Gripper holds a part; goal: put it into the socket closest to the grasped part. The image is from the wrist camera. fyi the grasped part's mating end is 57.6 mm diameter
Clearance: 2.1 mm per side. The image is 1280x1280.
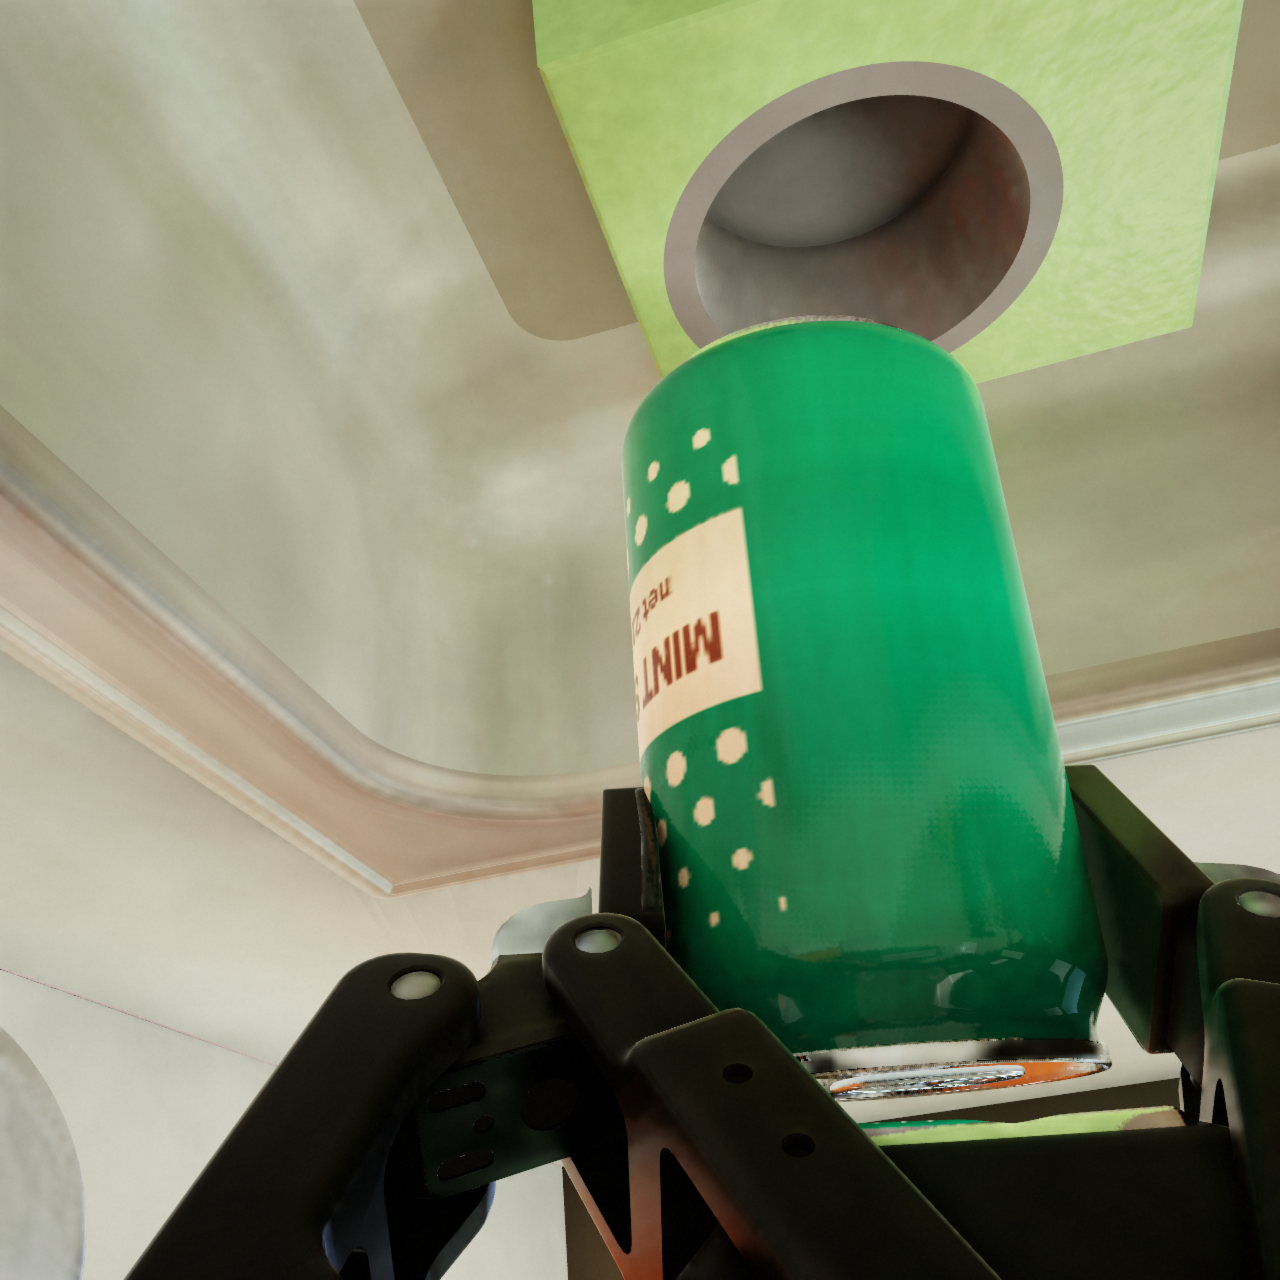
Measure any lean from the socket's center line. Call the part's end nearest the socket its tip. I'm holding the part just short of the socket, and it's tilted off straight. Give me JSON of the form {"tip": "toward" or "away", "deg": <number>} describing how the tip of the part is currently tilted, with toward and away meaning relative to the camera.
{"tip": "toward", "deg": 6}
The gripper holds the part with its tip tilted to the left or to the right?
The tip is tilted to the right.
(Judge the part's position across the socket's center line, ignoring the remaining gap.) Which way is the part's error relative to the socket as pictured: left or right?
Left
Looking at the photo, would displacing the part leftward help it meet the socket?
No
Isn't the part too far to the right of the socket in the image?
No
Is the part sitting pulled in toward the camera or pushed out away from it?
Pulled in toward the camera, 9.8 mm.
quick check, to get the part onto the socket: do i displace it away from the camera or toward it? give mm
away from the camera, 9.8 mm
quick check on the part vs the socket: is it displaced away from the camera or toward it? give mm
toward the camera, 9.8 mm
